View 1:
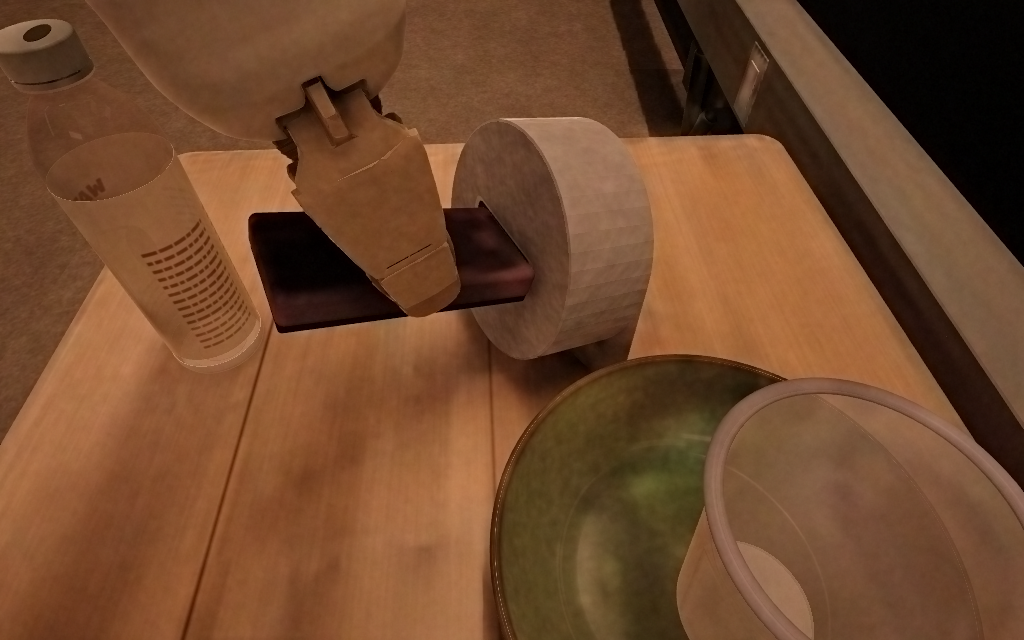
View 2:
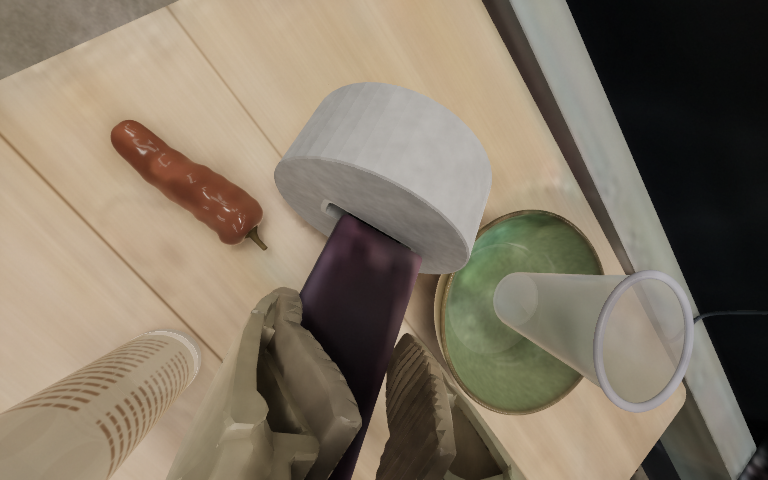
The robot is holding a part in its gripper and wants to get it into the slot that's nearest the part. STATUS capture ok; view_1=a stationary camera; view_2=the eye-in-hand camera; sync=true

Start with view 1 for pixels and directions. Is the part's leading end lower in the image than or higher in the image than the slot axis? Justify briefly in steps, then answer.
Leading end at (506, 252), slot at (500, 244)
Gap along the axis ≈ 1.7 mm
Pushed straight in, it lands at (508, 252)
Its miss has a component of 8.6 px down in the image
Scale that way ≈ 1.76 px/mm
Offset = 8.6 / 1.76 = 4.9 mm
So: lower

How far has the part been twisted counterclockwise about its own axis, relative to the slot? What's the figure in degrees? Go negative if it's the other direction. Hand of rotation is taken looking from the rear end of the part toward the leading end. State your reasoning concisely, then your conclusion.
Across its leading end, its midline runs from (501, 265) to (511, 238)
Matched to the slot, that would run from (501, 266) to (511, 238)
So it's rolled about 0°
So: 0

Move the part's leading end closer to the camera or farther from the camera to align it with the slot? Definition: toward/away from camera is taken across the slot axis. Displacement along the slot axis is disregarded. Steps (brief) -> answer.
View 1: leading end at (506, 252), slot at (500, 244)
View 2: leading end at (380, 238), slot at (367, 230)
Let g be the gap along the axis, d the offset away from view 1's camera, and s the offset downward in view 1
s ≈ 4.9 mm
In view 1 it looks -2.9 mm out along the axis: 0.88 g + 0.48 d = -2.9
In view 2 it looks 10.5 mm across the axis (right is positive): -0.86 d + 0.51 s = 10.5
Solving: g = 1.8 mm, d = -9.3 mm
So: farther

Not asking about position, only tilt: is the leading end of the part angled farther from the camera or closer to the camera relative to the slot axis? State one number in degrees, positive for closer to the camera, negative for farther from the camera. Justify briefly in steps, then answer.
If it were straight, the part would be seen about 61° from end-on
It's seen about 58° from end-on
Its rear end leans 61 - 58 = 3° closer to the camera, so its leading end points farther from the camera
So: -3
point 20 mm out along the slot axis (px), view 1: (469, 249)
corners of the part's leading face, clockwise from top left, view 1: (487, 206), (538, 273), (526, 301), (478, 234)
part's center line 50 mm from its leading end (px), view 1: (425, 258)
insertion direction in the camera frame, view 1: [0.86, -0.19, 0.47]
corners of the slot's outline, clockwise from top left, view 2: (329, 201), (413, 249), (399, 253), (323, 211)
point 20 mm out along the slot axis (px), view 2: (355, 255)
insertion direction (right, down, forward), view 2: [0.39, -0.86, 0.34]
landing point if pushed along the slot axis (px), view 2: (381, 236)

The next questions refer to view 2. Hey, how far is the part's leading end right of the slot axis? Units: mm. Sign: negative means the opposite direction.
10.5

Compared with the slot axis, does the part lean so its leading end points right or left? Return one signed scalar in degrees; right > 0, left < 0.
-1
